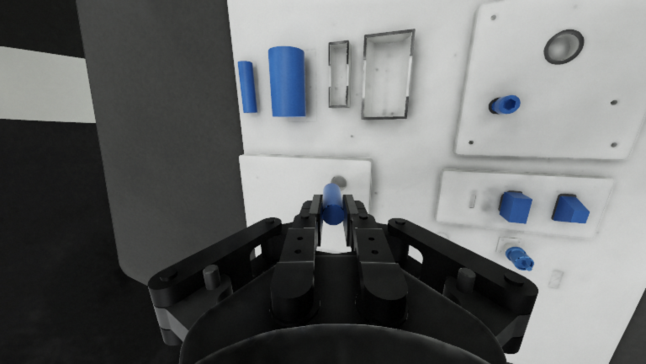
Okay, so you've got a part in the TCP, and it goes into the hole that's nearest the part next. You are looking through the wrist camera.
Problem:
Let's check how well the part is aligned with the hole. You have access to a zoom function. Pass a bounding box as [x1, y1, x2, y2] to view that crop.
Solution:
[280, 140, 380, 240]
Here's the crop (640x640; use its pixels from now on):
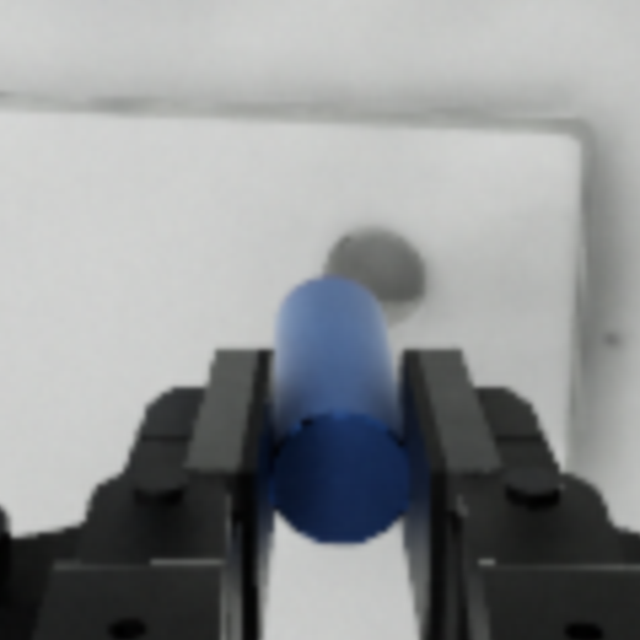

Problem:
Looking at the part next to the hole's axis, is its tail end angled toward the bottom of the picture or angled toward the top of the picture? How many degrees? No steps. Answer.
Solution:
1 deg down

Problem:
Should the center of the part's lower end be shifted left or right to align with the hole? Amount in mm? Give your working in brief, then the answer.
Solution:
Leading end at (330, 327), hole at (374, 278)
Gap along the axis ≈ 26.8 mm
Pushed straight in, it lands at (372, 277)
Its miss has a component of 2.4 px left
Scale that way ≈ 6.07 px/mm
Offset = 2.4 / 6.07 = 0.4 mm
So: 0.4 mm right

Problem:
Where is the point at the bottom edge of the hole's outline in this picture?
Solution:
(373, 328)

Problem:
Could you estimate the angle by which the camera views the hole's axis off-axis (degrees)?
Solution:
21

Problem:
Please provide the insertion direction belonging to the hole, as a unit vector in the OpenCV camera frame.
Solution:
[0.29, -0.27, 0.92]

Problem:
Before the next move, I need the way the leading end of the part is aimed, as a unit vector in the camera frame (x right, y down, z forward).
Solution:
[0.03, -0.29, 0.96]

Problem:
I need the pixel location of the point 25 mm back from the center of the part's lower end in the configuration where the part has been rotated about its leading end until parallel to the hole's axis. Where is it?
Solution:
(280, 388)
